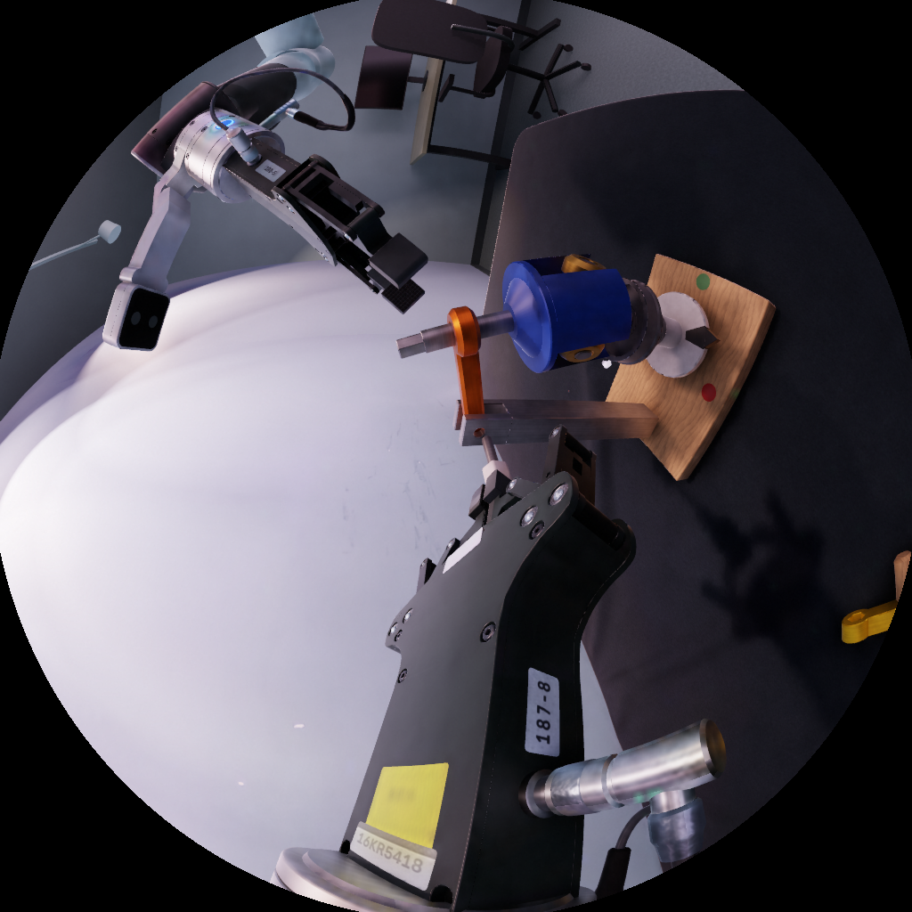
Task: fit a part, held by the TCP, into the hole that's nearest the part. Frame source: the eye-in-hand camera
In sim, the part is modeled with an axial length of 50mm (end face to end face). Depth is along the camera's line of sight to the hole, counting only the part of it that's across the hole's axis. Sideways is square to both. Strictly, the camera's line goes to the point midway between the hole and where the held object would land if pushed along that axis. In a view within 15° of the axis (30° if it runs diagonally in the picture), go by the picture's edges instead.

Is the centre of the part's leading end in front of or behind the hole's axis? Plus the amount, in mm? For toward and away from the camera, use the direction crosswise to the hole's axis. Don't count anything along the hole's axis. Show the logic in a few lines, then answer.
Leading end at [486, 439], hole at [479, 432]
Gap along the axis ≈ 4.2 mm
Pushed straight in, it lands at [484, 434]
Its miss has a component of 3.8 px away from the viewer
Scale that way ≈ 1.24 px/mm
Offset = 3.8 / 1.24 = 3.1 mm
Answer: behind, 3.1 mm

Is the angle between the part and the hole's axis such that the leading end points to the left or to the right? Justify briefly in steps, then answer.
Leading end at [486, 439]
20 mm back along its center line: [492, 460]
If it were straight, that would be at [497, 461]
The difference has a component of 3.7 px to the left
At about 1.84 px/mm, that's 3.7 / 1.84 = 2.0 mm
Its rear end leans asin(2.0 / 20) = 6° that way, so its leading end points to the right
Answer: right

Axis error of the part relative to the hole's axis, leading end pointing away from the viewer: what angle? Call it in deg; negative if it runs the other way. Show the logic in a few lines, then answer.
If it were straight, the part would be seen about 44° from end-on
It's seen about 36° from end-on
Its rear end leans 44 - 36 = 8° toward the viewer, so its leading end points away from the viewer
Answer: 8

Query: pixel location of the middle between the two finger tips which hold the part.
[499, 489]

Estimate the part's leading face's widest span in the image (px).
10 px

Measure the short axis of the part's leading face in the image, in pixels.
8 px

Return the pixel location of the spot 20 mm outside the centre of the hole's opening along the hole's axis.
[489, 455]

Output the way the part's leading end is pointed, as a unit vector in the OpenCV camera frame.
[-0.09, -0.60, 0.79]

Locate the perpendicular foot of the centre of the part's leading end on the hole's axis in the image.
[481, 437]
